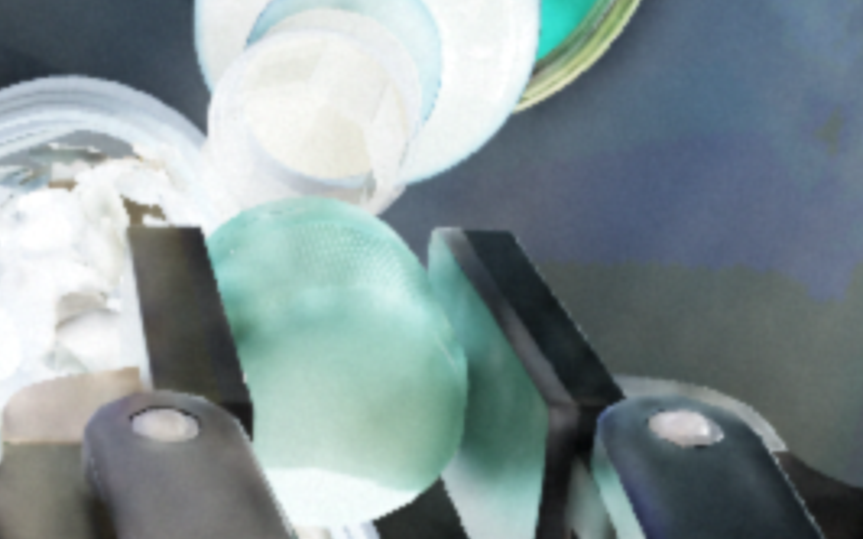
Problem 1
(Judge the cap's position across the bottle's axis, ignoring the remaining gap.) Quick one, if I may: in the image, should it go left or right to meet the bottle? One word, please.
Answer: left

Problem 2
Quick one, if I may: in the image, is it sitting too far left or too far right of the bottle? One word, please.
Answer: right

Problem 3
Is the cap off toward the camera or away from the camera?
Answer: away from the camera

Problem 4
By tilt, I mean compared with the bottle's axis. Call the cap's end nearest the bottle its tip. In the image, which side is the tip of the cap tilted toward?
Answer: Left

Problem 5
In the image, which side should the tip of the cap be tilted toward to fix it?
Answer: Right
